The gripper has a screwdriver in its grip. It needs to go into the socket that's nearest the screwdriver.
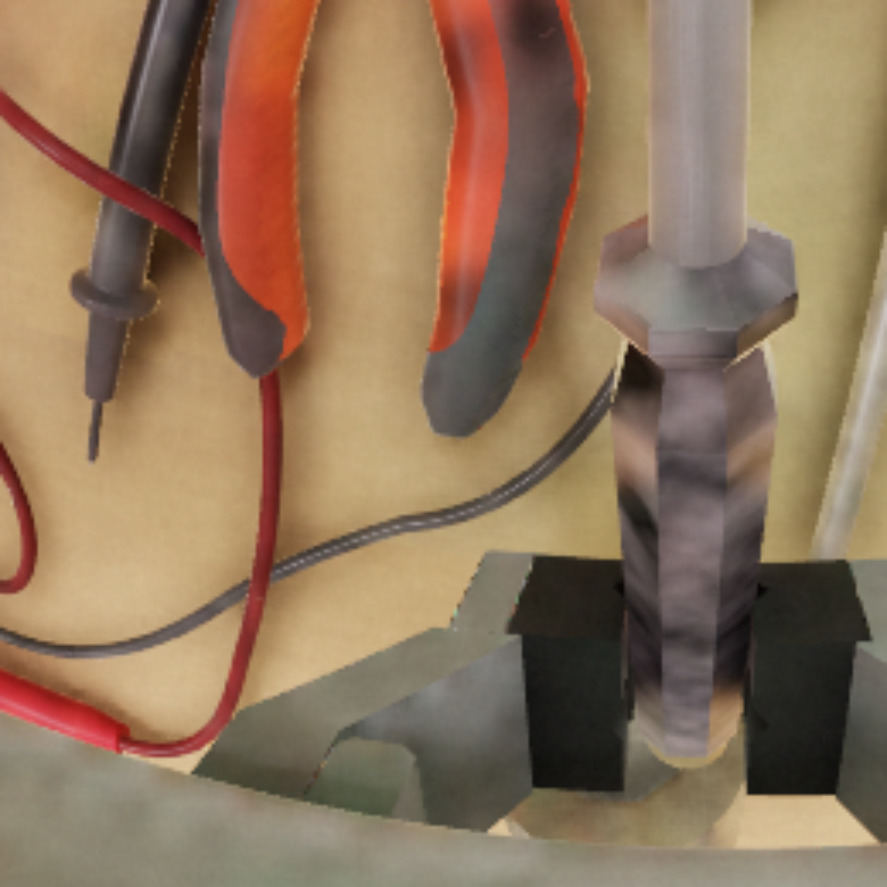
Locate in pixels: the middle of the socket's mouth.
(616, 743)
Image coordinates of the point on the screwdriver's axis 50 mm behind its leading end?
(693, 493)
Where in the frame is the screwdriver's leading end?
(687, 734)
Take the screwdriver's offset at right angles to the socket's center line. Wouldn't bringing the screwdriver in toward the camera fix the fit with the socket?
No
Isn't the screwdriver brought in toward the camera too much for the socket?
Yes
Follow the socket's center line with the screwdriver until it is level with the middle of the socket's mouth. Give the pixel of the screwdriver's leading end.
(687, 749)
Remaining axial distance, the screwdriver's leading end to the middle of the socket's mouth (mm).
4.6 mm
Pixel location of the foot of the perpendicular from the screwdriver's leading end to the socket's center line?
(614, 727)
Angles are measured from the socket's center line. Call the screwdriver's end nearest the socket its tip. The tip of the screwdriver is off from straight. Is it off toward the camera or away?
away
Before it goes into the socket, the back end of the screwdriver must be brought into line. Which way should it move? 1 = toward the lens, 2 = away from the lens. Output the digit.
2
